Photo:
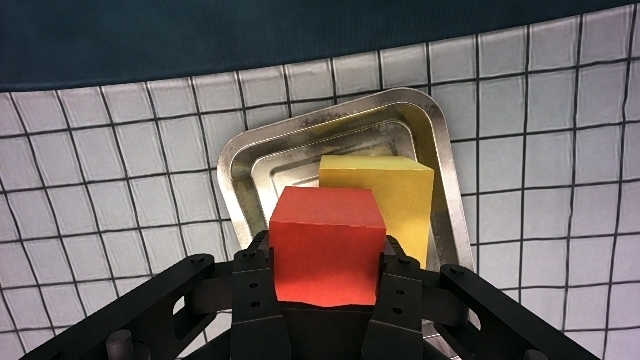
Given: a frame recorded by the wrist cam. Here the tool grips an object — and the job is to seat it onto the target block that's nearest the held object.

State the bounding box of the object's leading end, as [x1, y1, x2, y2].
[284, 185, 371, 261]

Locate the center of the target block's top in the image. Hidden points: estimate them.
(373, 223)

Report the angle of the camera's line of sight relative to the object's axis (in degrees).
27

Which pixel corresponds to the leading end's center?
(326, 225)

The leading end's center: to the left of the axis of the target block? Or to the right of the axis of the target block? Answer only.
Left

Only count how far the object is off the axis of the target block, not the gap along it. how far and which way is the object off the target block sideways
28 mm left

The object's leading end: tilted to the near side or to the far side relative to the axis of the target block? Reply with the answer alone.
Near side

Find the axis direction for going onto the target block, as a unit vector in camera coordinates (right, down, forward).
[0.03, -0.20, 0.98]

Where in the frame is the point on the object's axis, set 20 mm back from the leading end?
(326, 242)

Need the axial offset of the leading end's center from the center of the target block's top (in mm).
4

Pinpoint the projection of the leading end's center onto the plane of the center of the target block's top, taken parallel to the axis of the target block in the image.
(326, 222)

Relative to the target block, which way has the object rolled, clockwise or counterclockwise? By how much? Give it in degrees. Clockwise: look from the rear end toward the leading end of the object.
1° clockwise

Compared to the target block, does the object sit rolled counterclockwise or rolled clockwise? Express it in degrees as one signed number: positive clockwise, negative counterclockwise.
1

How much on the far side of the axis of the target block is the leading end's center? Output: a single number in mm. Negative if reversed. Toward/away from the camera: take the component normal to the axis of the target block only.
-6

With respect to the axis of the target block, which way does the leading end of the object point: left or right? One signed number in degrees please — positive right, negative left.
1

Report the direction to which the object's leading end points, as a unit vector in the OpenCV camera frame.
[0.03, -0.31, 0.95]

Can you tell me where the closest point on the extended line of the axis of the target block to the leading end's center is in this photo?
(374, 226)
